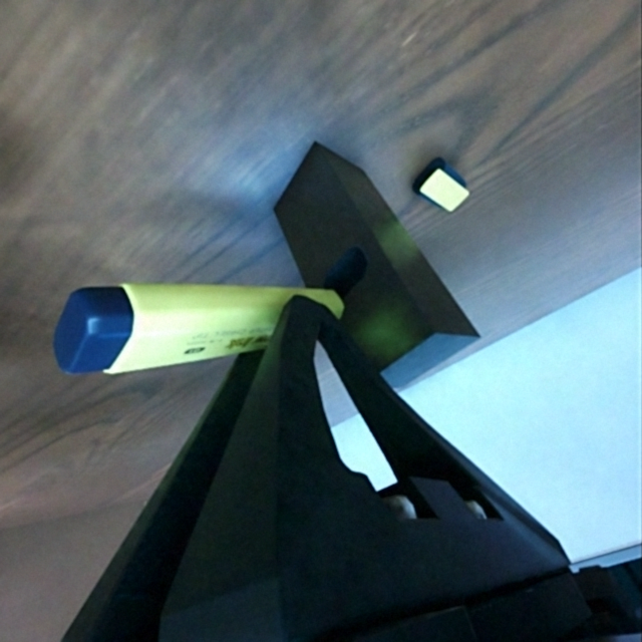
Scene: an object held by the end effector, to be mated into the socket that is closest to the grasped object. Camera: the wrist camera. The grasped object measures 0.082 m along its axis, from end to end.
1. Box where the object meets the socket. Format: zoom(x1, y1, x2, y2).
zoom(60, 150, 410, 500)
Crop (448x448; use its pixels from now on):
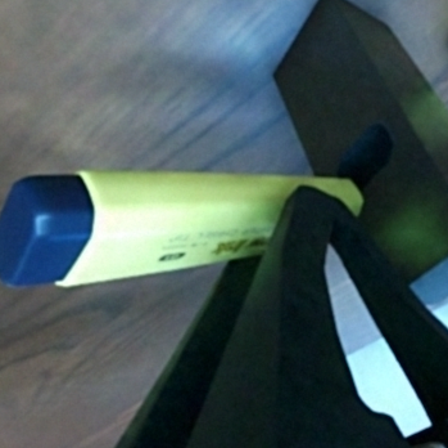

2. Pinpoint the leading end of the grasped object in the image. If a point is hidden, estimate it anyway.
[331, 211]

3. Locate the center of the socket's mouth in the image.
[363, 160]

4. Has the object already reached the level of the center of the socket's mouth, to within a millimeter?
no

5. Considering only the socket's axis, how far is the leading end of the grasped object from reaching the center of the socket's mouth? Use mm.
11.5 mm

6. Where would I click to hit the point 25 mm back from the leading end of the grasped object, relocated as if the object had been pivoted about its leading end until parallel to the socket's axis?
[263, 204]

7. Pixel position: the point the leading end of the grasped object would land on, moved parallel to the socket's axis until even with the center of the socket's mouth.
[357, 214]

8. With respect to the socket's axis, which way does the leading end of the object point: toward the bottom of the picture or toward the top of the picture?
up

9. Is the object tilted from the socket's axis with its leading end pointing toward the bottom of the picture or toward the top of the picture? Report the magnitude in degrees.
4.5° up

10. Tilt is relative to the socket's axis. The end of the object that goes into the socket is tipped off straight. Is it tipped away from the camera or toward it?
away

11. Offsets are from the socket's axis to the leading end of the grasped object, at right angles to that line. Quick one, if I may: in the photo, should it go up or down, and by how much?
Up, 18.1 mm

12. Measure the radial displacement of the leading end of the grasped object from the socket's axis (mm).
18.2
